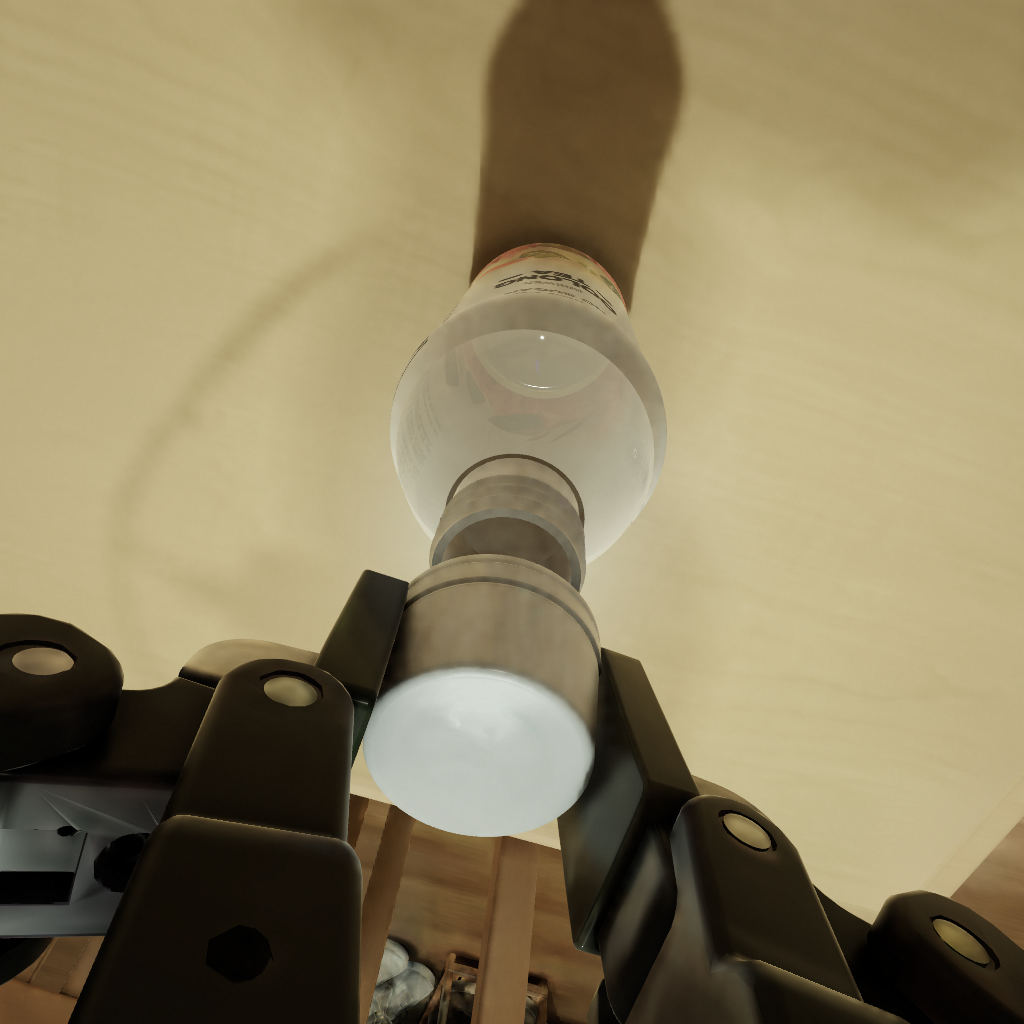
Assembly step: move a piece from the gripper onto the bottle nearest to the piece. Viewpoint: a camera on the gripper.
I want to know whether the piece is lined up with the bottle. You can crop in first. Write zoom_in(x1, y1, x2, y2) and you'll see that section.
zoom_in(260, 440, 730, 910)
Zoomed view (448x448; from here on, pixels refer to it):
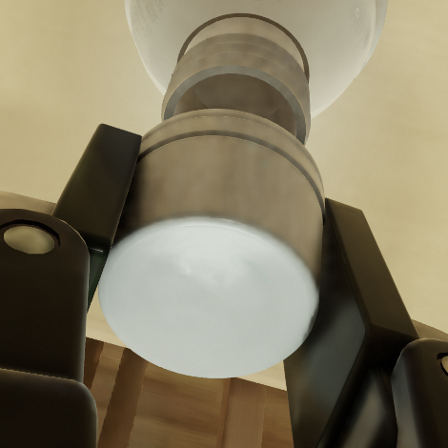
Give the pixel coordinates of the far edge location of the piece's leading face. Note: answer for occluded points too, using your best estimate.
[210, 270]
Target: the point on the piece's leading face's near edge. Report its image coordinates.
[235, 108]
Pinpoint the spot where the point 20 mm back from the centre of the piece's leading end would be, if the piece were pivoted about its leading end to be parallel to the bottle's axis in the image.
[207, 285]
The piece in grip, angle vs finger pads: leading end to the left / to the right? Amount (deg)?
0°
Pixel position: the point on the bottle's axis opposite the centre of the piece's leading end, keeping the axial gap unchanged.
[227, 170]
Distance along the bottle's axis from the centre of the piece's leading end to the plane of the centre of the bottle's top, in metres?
0.012 m
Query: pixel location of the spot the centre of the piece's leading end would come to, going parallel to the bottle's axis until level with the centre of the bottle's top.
[228, 152]
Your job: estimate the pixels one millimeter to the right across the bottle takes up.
5.7
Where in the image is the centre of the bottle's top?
[234, 129]
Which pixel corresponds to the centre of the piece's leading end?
[221, 195]
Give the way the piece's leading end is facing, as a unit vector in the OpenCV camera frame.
[0.06, -0.45, 0.89]
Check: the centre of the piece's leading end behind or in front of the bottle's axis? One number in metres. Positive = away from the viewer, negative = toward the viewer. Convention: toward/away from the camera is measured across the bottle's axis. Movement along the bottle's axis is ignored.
+0.005
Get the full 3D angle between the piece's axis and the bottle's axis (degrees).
1°
